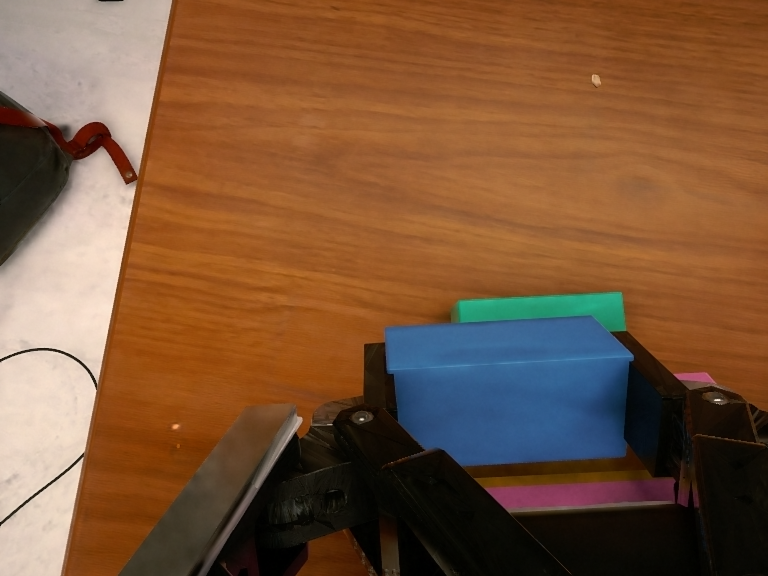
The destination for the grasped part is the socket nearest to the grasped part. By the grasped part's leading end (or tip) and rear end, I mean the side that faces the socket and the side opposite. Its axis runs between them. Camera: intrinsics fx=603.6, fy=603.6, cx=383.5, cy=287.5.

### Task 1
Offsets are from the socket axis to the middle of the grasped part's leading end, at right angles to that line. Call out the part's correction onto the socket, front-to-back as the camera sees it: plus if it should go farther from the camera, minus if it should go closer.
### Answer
+8 mm

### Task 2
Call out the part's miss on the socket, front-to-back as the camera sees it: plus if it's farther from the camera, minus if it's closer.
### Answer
-8 mm

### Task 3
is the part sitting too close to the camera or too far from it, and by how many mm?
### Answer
too close to the camera, 8 mm

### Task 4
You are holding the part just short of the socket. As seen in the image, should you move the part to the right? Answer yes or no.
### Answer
Yes

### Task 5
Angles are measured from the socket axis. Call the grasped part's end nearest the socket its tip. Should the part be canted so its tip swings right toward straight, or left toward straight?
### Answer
Left

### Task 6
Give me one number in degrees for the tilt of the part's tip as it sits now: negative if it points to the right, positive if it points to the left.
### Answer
-2°

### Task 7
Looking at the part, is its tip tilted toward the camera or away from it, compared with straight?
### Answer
toward

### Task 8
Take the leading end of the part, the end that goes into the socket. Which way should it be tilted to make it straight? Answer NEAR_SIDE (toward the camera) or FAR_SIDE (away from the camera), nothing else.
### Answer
FAR_SIDE

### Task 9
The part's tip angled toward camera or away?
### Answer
toward
